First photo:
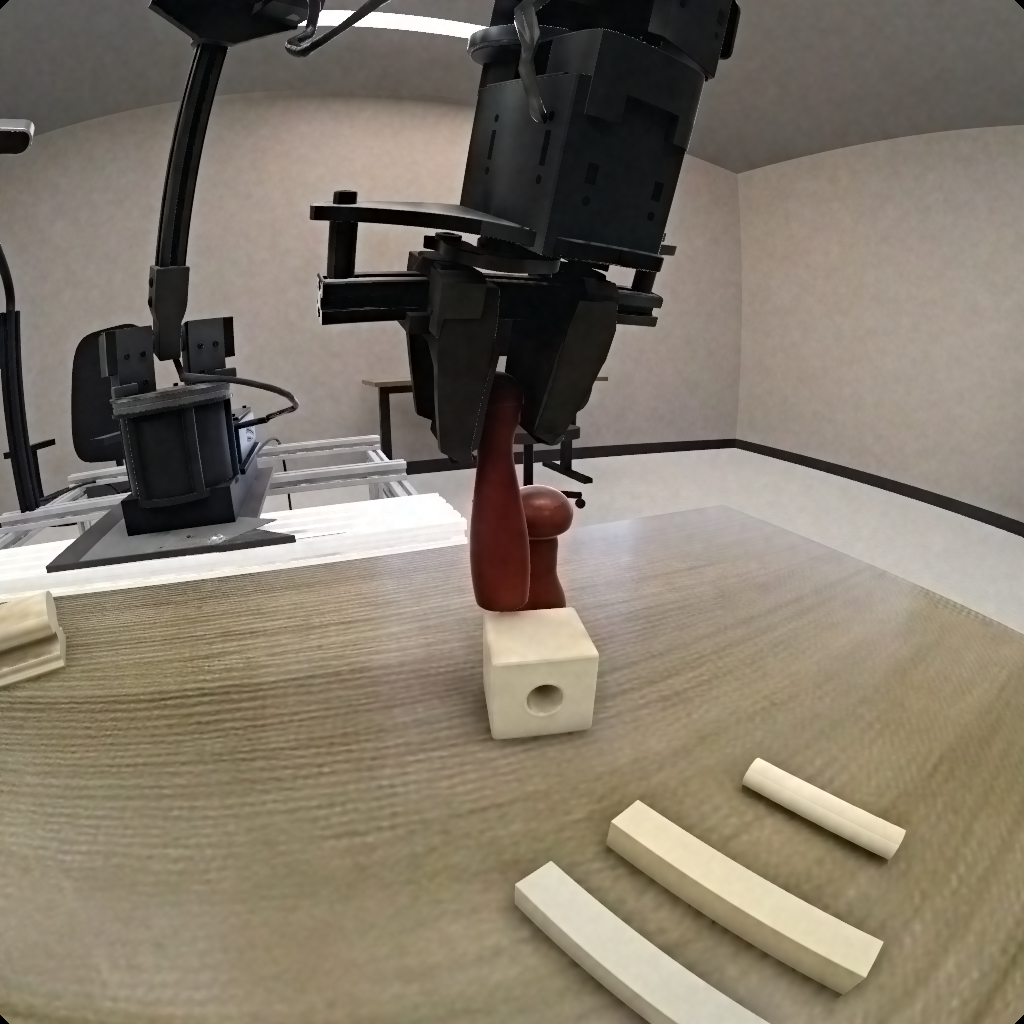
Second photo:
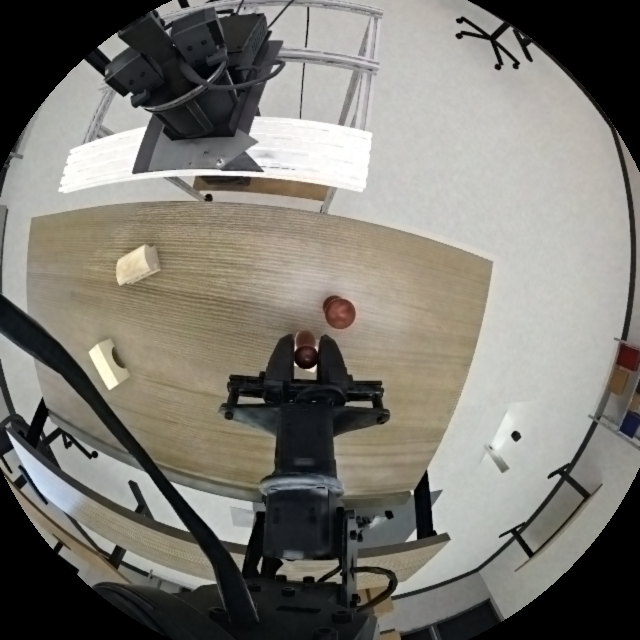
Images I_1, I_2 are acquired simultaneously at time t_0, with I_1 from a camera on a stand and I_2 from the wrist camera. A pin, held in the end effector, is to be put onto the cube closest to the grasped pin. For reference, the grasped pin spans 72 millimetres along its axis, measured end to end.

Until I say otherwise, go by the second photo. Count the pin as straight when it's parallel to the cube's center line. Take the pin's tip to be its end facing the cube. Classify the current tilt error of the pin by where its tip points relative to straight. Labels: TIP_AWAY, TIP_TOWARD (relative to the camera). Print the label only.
TIP_AWAY
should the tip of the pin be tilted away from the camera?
no
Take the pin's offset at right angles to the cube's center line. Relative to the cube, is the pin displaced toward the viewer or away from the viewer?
Toward the viewer
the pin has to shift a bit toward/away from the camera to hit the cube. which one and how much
away, 20 mm
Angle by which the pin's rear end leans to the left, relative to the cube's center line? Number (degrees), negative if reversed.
0.4
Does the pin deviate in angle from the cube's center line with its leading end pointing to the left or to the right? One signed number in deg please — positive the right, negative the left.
0.4
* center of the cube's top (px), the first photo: (537, 631)
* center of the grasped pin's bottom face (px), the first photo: (502, 601)
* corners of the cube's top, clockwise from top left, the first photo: (482, 612), (574, 605), (600, 652), (492, 663)
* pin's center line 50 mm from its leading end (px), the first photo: (494, 446)
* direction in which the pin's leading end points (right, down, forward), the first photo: [0.04, 0.96, 0.27]
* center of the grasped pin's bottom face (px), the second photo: (305, 337)
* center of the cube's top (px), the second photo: (306, 356)
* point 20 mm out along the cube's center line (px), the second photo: (306, 363)
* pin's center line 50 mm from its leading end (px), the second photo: (306, 351)
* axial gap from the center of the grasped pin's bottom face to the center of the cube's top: 0.1 cm
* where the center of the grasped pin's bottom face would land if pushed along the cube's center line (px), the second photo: (305, 337)
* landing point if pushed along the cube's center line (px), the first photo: (502, 604)
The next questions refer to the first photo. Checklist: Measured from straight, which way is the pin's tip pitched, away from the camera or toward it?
The tip is pitched 2.1° toward the camera.
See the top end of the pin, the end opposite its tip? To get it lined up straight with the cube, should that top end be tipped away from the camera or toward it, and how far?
Toward the camera, 2.1 degrees.
